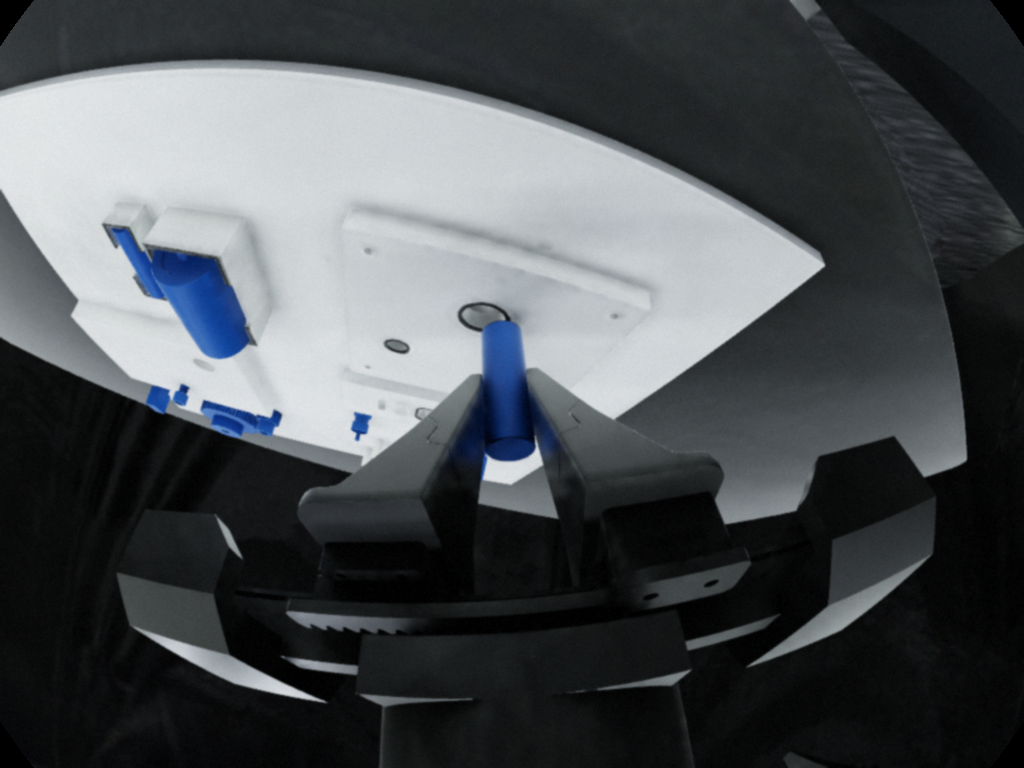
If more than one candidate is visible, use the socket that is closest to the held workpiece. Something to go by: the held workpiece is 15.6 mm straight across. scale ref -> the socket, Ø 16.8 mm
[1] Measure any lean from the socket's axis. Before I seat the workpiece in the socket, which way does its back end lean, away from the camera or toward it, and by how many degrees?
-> Toward the camera, by 12.6 degrees.

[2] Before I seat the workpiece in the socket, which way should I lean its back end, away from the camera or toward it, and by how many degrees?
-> Away from the camera, by 12.6 degrees.

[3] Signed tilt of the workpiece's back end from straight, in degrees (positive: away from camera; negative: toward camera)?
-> -12.6°

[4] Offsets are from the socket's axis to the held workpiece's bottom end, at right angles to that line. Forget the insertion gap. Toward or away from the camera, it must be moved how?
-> Away from the camera

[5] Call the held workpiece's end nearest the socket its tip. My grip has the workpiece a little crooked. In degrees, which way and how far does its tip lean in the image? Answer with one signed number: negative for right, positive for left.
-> 8.2°

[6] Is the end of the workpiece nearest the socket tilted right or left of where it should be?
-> left

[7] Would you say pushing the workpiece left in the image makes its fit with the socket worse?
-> No

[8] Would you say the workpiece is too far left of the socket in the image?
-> No

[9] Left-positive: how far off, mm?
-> -7.6 mm
